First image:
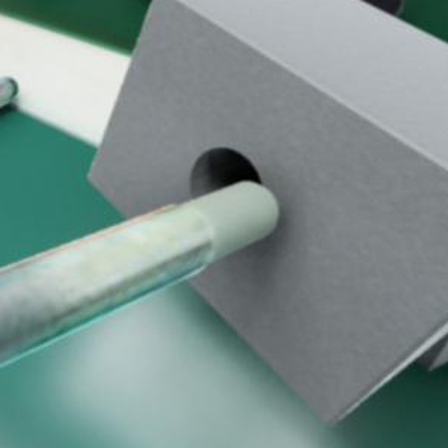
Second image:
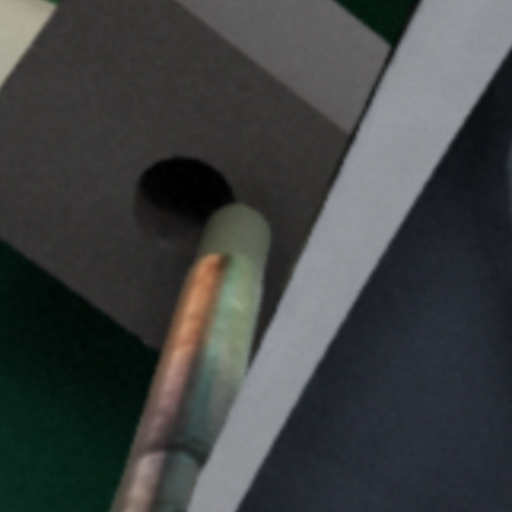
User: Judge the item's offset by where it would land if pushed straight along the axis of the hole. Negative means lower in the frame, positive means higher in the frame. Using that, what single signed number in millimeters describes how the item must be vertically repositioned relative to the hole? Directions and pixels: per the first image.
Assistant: +5 mm
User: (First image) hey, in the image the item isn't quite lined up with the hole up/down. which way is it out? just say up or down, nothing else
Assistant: down
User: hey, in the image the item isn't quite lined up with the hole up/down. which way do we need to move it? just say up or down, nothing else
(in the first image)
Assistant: up
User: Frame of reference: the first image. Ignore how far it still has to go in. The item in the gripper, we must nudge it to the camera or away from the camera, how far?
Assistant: Away from the camera, 7 mm.
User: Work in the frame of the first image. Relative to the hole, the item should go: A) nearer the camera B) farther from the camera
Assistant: B
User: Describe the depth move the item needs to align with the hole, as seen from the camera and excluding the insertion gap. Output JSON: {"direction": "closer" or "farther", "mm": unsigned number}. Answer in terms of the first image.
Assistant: {"direction": "farther", "mm": 7}
